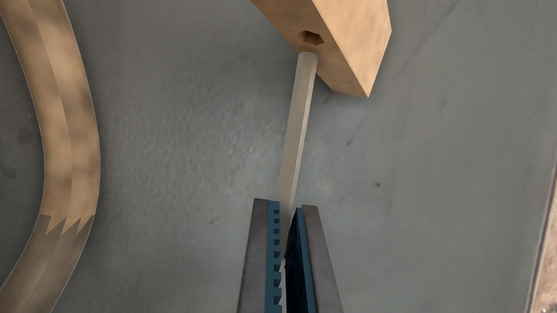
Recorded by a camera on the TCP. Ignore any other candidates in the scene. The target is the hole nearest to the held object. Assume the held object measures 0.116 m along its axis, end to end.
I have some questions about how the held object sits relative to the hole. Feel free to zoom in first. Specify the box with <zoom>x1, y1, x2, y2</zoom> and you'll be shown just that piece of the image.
<zoom>230, 20, 360, 150</zoom>
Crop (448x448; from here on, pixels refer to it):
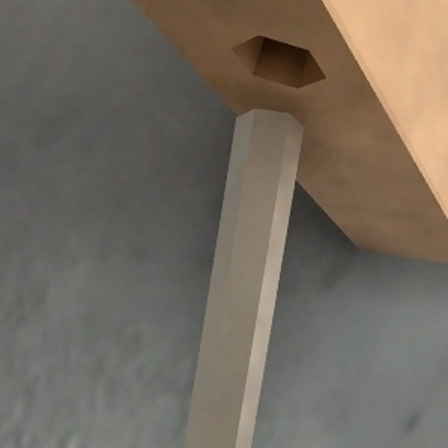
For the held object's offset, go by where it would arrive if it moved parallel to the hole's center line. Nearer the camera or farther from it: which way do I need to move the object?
Nearer the camera.
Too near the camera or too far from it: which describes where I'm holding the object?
Too far from it.
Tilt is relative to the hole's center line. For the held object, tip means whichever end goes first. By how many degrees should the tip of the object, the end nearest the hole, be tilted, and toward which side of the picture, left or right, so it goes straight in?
9° to the right
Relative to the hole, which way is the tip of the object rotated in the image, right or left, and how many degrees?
Left, 9 degrees
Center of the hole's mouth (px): (279, 63)
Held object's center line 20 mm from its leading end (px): (240, 311)
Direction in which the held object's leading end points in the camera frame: [0.15, -0.99, -0.08]
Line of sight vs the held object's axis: 70°
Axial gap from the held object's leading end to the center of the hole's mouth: 1.9 mm
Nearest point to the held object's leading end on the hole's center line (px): (272, 83)
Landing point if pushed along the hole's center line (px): (275, 104)
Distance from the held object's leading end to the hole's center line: 9.2 mm
